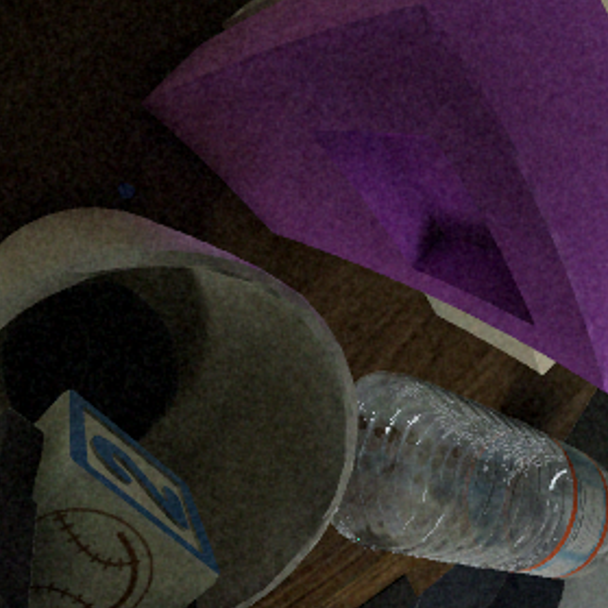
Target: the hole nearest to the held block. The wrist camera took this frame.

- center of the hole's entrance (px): (421, 216)
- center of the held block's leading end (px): (140, 473)
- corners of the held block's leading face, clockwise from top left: (68, 386), (190, 486), (222, 578), (65, 455)
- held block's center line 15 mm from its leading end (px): (78, 535)
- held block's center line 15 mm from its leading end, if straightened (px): (77, 535)
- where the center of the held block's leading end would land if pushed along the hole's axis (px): (419, 191)

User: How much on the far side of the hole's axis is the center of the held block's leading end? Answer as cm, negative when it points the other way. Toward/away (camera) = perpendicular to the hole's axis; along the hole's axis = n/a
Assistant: -0.69

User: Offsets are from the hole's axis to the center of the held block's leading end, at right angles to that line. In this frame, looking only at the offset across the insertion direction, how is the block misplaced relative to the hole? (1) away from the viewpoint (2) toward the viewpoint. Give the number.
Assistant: 2

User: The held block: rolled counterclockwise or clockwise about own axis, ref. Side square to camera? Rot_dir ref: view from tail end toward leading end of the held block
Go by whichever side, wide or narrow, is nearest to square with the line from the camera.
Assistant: clockwise

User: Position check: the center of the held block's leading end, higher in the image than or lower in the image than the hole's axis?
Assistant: higher

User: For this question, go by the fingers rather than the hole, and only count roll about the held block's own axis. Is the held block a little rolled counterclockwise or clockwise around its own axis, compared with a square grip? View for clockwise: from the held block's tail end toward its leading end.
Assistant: counterclockwise

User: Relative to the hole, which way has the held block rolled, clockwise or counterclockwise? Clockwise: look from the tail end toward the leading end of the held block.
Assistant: counterclockwise

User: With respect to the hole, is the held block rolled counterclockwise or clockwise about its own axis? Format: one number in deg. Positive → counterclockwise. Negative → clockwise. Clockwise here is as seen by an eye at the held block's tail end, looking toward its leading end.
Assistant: 7

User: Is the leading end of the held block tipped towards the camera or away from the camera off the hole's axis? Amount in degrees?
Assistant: 1° towards

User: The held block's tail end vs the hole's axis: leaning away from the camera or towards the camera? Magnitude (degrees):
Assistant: 1° away
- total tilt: 1°
